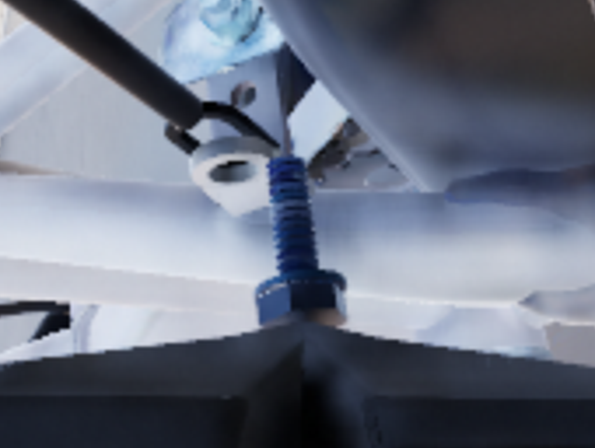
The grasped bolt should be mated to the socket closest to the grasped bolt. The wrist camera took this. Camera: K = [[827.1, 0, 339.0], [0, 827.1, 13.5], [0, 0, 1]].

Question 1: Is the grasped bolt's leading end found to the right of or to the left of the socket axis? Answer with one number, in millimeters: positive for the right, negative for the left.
7.4
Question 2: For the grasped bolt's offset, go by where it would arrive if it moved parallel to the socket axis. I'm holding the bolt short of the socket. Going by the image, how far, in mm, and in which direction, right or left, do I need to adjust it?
7.4 mm, left
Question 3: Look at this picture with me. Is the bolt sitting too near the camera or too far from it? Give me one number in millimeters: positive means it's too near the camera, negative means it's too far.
+5.1 mm
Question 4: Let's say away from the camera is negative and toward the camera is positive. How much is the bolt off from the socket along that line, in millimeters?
+5.1 mm
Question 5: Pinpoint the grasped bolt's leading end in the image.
[286, 165]
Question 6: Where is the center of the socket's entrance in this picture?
[233, 172]
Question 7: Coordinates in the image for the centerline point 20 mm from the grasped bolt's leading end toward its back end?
[302, 310]
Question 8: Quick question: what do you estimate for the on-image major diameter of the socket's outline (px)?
50 px
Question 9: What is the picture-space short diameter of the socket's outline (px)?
23 px
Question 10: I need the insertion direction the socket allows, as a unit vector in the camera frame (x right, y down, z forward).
[-0.14, -0.79, 0.59]
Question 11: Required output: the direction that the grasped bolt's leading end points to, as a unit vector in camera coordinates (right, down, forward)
[-0.14, -0.79, 0.60]
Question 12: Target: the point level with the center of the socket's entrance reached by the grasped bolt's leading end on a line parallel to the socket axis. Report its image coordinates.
[284, 150]
